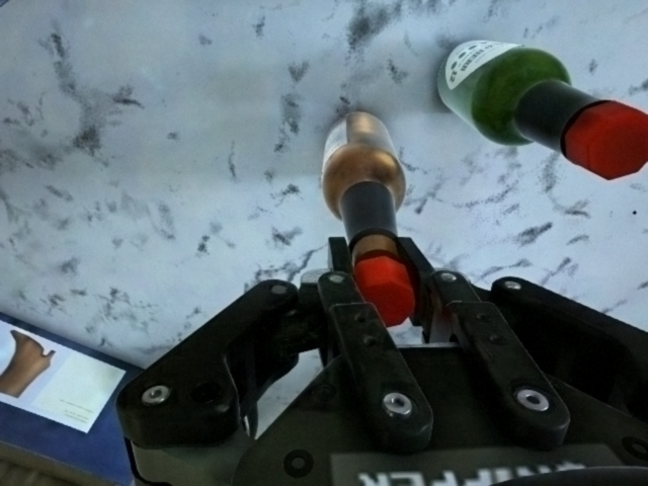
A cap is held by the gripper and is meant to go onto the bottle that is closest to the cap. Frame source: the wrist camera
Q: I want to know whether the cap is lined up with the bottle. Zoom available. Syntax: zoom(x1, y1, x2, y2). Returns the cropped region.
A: zoom(330, 220, 440, 330)
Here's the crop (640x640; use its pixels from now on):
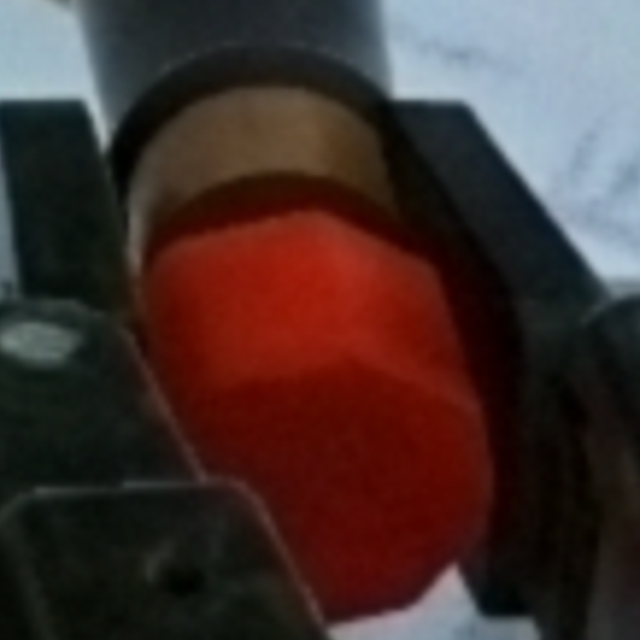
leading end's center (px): [272, 360]
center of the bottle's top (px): [277, 291]
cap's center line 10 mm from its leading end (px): [301, 458]
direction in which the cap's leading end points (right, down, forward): [-0.07, -0.54, 0.84]
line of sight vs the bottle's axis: 35°
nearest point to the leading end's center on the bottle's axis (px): [290, 382]
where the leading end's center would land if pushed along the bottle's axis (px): [260, 269]

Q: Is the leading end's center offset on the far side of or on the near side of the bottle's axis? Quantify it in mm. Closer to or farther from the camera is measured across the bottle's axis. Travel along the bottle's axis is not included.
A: near side, 2.1 mm

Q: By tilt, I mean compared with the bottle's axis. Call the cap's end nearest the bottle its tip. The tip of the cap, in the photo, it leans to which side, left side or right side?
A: left

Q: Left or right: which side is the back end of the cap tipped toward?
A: Right

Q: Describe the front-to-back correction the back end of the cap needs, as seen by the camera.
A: Leaning toward the camera

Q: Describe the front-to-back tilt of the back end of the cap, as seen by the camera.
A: Leaning away from the camera
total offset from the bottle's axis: 2.3 mm
